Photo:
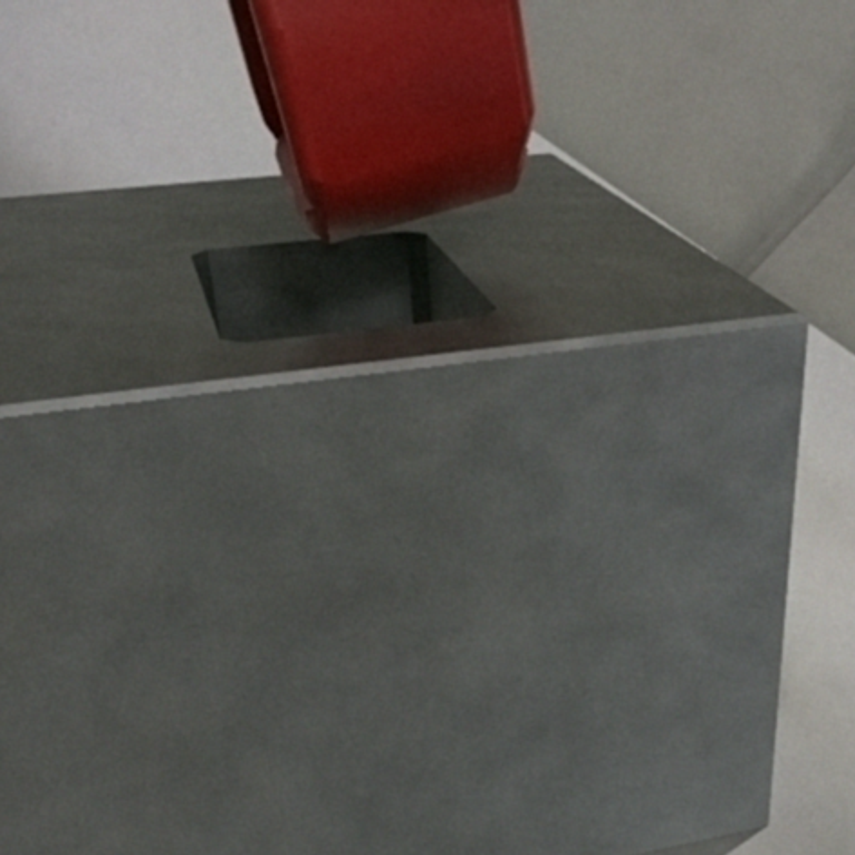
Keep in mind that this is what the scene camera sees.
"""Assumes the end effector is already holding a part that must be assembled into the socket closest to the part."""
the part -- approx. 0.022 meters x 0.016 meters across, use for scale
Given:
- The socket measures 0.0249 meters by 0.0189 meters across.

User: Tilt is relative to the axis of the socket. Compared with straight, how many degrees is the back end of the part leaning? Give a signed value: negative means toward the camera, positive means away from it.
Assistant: -9°
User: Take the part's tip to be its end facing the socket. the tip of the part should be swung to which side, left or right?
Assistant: left
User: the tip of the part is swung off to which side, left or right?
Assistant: right
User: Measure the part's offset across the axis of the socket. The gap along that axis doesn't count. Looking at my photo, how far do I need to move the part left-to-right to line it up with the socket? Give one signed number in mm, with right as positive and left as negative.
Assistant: -5.9 mm
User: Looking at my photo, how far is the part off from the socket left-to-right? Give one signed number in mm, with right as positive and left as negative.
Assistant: +5.9 mm
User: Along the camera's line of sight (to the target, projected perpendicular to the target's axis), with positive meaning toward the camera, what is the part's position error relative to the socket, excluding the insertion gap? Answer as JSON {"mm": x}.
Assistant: {"mm": -1.2}
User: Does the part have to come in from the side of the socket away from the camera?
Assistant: Yes
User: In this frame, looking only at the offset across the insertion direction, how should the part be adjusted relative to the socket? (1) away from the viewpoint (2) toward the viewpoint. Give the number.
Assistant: 2
